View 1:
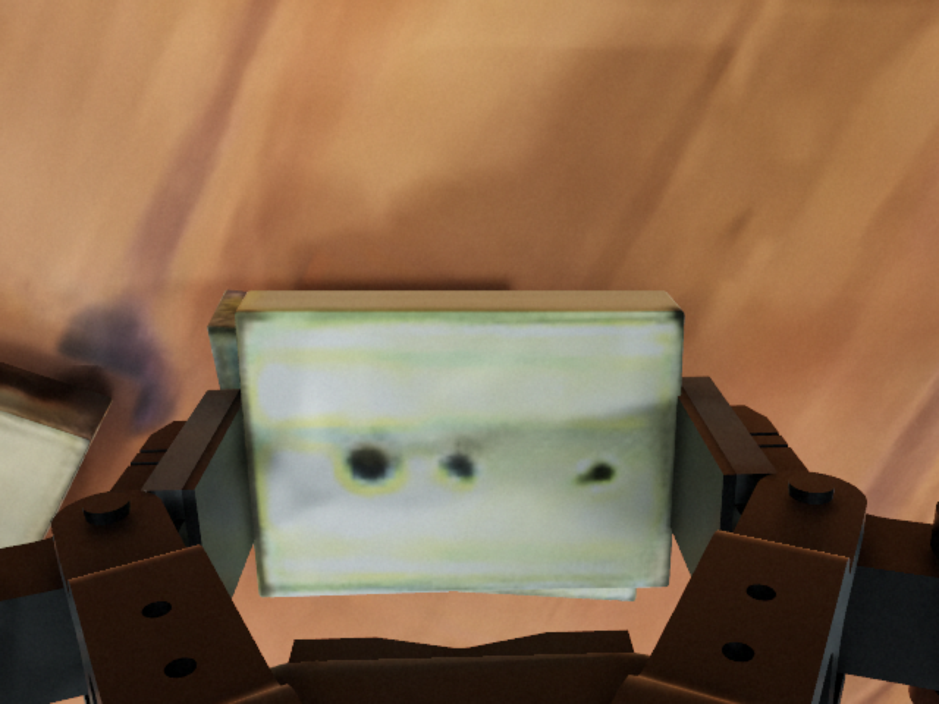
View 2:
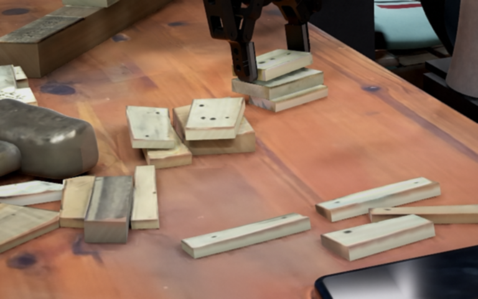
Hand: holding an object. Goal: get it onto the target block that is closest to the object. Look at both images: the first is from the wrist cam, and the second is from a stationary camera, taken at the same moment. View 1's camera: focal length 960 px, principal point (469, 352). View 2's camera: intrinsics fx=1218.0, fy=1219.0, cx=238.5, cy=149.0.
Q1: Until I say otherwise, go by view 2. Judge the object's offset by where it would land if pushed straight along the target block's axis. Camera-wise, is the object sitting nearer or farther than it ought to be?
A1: farther

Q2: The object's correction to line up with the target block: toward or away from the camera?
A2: Toward

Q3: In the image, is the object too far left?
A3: Yes

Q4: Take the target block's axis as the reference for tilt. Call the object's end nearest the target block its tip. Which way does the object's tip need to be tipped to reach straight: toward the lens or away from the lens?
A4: Away from the lens, by 2°.

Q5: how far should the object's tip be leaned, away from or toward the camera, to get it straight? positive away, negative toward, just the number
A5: +2°

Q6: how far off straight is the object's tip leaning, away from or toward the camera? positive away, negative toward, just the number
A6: -2°

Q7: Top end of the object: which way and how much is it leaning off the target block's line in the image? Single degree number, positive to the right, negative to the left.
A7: -4°

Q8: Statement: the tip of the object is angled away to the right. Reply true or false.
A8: true

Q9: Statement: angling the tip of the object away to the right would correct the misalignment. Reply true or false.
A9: false
